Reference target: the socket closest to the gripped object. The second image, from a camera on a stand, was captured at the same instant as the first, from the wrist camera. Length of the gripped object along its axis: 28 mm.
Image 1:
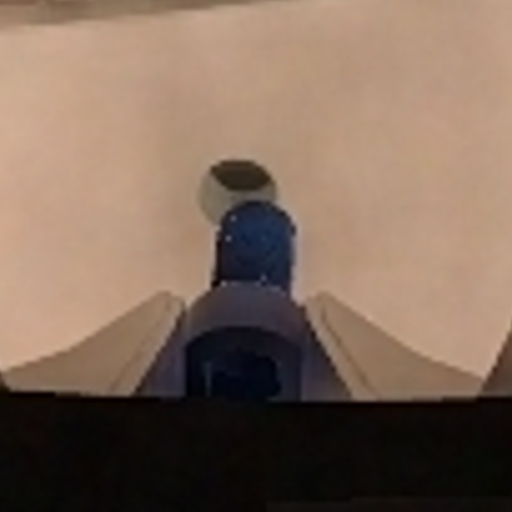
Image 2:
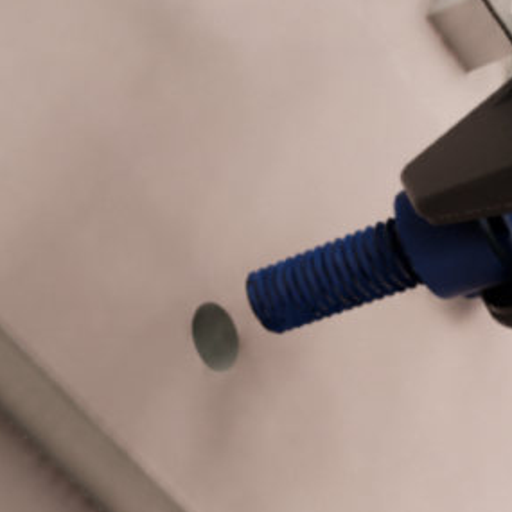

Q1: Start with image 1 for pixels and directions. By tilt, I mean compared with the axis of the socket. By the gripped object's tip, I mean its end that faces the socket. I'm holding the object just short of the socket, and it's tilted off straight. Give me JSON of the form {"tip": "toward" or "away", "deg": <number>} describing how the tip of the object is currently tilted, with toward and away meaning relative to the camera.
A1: {"tip": "toward", "deg": 11}
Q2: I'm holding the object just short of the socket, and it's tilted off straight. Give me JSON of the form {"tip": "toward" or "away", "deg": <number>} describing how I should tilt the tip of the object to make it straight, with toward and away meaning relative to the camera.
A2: {"tip": "away", "deg": 11}
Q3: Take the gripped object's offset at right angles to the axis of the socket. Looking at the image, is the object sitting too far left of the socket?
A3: No
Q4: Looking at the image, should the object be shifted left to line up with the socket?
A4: Yes
